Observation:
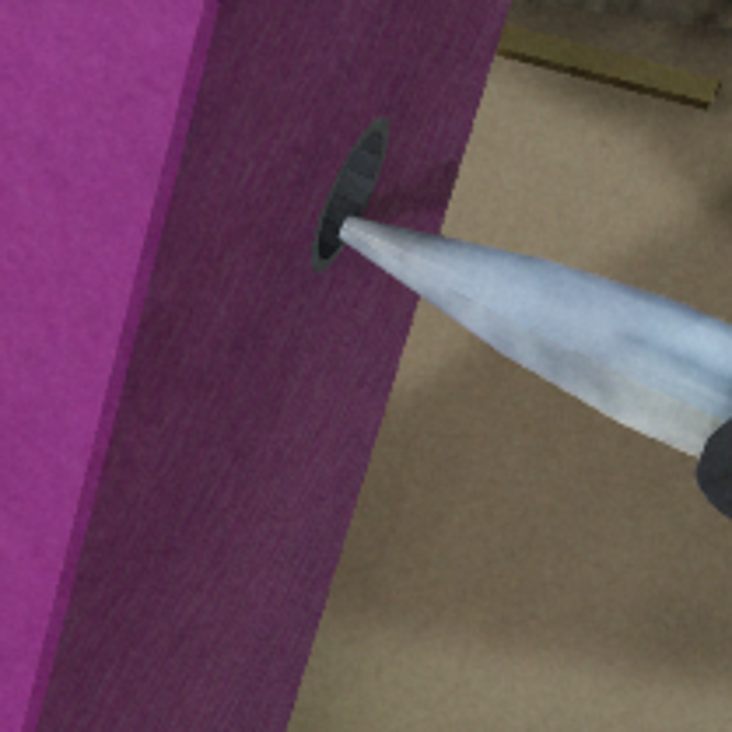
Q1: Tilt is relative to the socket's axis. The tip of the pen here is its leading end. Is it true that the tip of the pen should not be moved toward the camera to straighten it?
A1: Yes
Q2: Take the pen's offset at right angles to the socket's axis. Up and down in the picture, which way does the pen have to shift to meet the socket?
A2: Up
